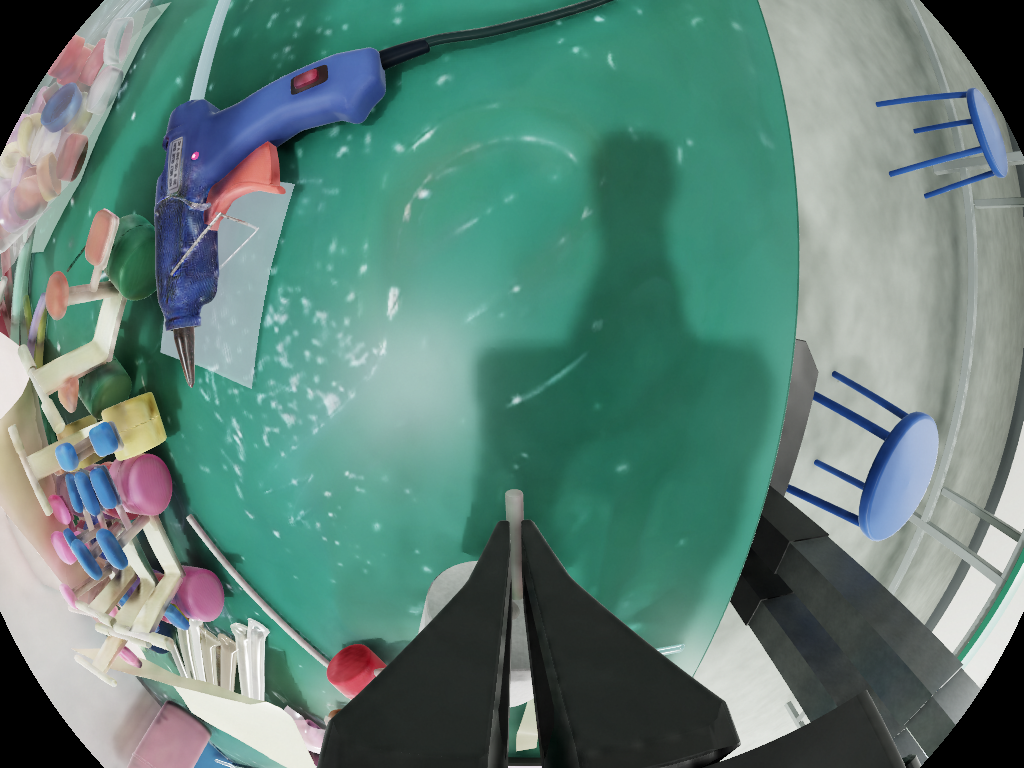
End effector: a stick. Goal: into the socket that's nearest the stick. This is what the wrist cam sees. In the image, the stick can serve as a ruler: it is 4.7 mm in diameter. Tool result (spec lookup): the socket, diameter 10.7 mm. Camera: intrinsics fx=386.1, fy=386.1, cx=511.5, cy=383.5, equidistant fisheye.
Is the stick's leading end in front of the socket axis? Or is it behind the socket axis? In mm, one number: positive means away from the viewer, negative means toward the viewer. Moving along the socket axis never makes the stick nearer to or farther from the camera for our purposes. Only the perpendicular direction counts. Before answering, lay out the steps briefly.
Leading end at [517, 595], socket at [503, 608]
Gap along the axis ≈ 8.7 mm
Pushed straight in, it lands at [509, 613]
Its miss has a component of 2.5 px toward the viewer
Scale that way ≈ 2.08 px/mm
Offset = 2.5 / 2.08 = 1.2 mm
So: -1.2
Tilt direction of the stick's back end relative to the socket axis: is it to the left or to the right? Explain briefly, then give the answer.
Leading end at [517, 595]
30 mm back along its center line: [514, 516]
If it were straight, that would be at [547, 520]
The difference has a component of 31.3 px to the left
At about 3.68 px/mm, that's 31.3 / 3.68 = 8.5 mm
Its back end leans asin(8.5 / 30) = 16° that way, so its leading end points to the right
So: Left
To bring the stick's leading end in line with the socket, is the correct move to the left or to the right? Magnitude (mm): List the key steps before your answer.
Leading end at [517, 595], socket at [503, 608]
Gap along the axis ≈ 8.7 mm
Pushed straight in, it lands at [509, 613]
Its miss has a component of 7.4 px to the right
Scale that way ≈ 3.1 px/mm
Offset = 7.4 / 3.1 = 2.4 mm
So: Left, 2.4 mm
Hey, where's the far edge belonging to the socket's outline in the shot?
[508, 598]
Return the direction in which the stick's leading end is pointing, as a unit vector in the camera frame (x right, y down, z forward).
[0.03, 0.98, 0.22]
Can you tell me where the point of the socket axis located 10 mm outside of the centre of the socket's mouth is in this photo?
[512, 588]
